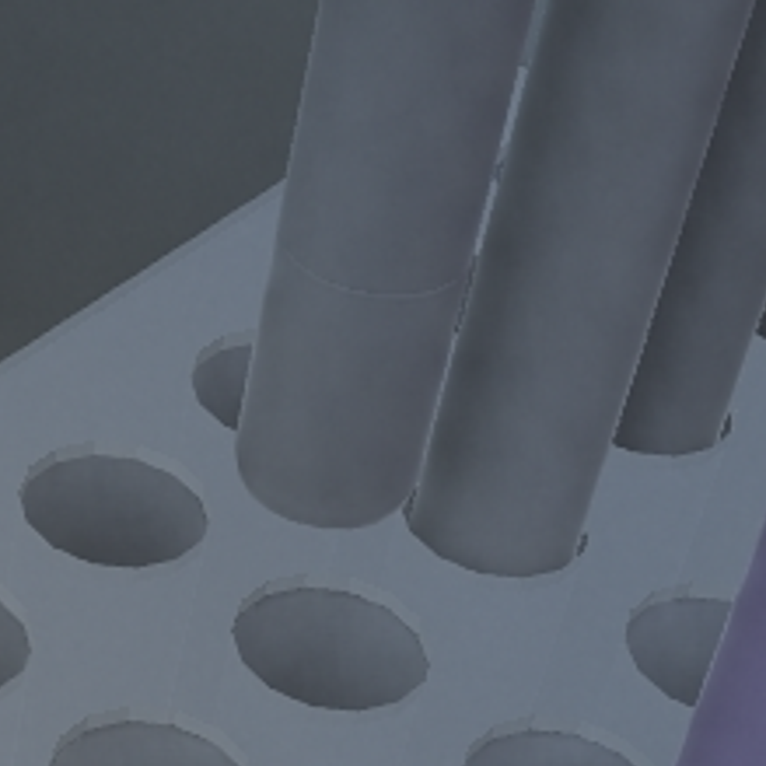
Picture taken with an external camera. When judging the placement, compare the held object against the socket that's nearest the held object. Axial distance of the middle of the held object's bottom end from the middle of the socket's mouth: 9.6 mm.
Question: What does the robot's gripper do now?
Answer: Tilt the held object's upper end 3° towards the camera, pivoting on its bottom. Move the held object 2 mm right. Then push it straight in.
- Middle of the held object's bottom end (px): (321, 484)
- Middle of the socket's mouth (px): (332, 640)
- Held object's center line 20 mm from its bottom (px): (405, 102)
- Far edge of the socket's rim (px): (347, 575)
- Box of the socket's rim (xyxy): [231, 573, 432, 710]
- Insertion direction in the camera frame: [-0.06, 0.68, 0.73]
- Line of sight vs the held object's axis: 54°
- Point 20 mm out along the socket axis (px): (414, 308)
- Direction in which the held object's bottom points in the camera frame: [-0.07, 0.72, 0.69]
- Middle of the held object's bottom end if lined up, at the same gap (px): (369, 489)
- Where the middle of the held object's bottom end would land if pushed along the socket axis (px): (285, 636)
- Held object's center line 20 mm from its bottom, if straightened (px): (406, 118)
